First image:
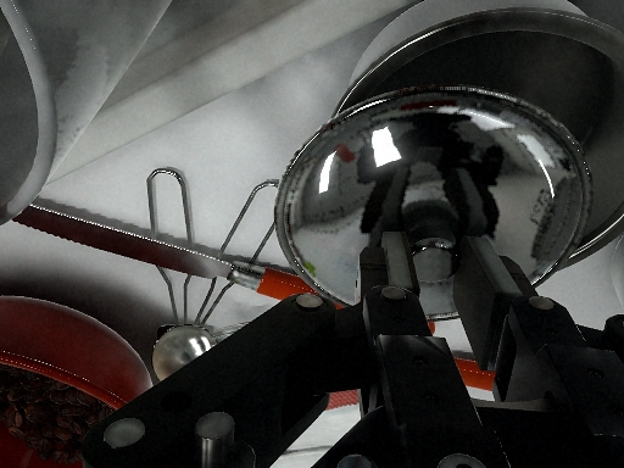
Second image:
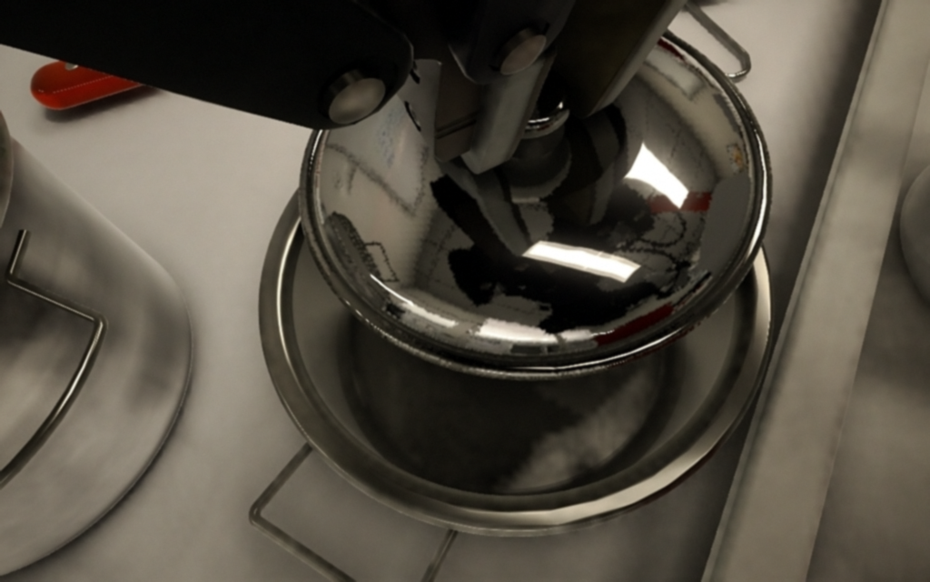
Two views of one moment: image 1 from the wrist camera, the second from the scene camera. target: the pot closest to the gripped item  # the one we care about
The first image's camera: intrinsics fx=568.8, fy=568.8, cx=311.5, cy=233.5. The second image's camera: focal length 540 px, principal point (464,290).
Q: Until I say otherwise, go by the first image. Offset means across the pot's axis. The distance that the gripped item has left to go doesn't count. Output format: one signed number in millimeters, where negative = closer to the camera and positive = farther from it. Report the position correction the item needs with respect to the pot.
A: -10.8
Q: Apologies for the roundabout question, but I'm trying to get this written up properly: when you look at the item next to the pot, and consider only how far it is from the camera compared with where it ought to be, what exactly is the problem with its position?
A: It's too far from the camera
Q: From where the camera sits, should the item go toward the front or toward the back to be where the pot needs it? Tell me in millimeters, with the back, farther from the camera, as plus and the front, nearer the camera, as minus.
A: -10.8 mm
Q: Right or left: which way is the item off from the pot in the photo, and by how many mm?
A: Left, 19.3 mm
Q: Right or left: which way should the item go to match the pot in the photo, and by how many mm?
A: Right, 19.3 mm
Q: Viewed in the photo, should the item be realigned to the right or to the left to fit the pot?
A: Right
